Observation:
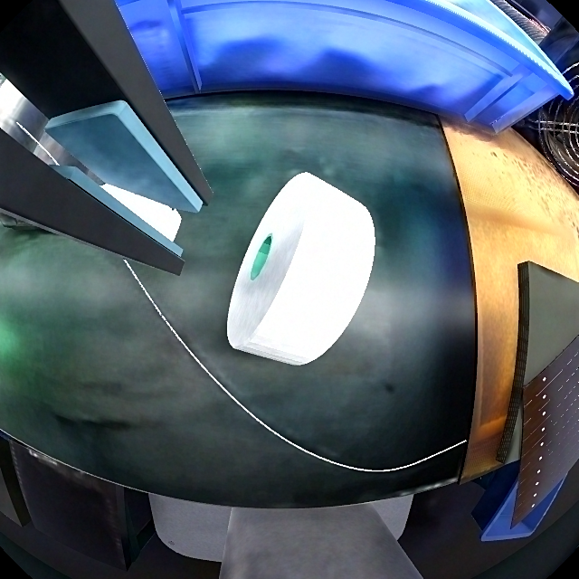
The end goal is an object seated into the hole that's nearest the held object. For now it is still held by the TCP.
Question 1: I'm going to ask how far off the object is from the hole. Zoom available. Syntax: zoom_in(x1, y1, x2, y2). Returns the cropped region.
zoom_in(110, 160, 290, 340)
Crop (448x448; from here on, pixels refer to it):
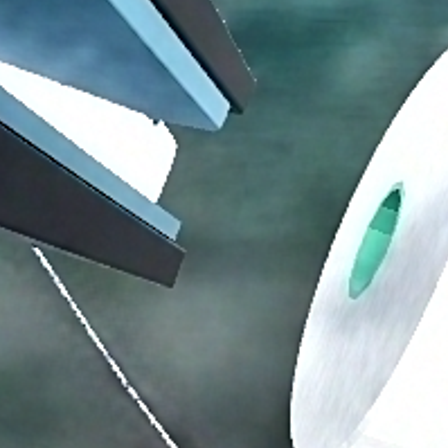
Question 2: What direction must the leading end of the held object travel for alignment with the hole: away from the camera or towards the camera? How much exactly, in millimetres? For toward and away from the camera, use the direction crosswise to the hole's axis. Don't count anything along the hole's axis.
Away, 1.9 mm
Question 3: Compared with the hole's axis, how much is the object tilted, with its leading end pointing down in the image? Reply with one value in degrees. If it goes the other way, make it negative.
-1
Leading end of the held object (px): (162,177)
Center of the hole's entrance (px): (375,239)
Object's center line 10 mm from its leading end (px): (86,148)
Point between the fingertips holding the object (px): (105,153)
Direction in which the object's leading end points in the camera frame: [0.88, 0.33, 0.35]
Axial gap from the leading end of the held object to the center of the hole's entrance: 26.9 mm
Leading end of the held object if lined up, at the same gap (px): (172,156)
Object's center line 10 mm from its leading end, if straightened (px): (86,147)
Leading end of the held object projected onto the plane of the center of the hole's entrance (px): (370,260)
